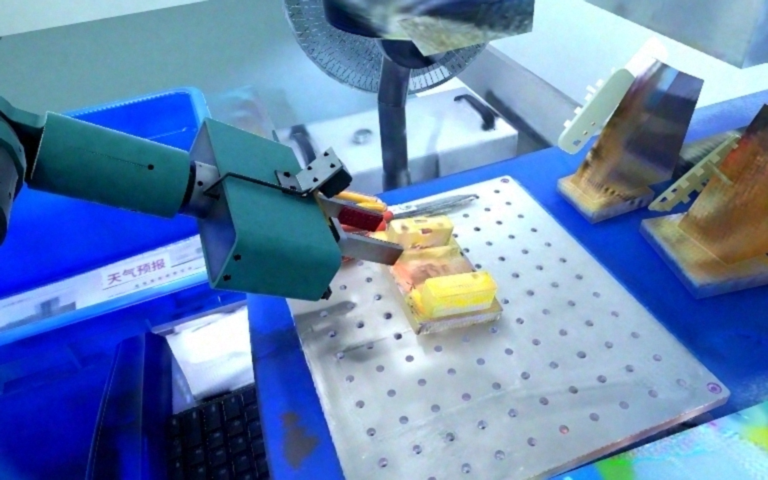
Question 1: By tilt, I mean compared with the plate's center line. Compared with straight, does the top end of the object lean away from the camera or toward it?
away

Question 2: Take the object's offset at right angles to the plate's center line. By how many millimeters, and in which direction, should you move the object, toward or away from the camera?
9.7 mm toward the camera

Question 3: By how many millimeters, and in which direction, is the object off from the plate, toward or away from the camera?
9.7 mm away from the camera

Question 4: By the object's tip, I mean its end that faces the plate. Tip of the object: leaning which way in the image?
Left

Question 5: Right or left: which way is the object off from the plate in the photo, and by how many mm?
Left, 24.0 mm
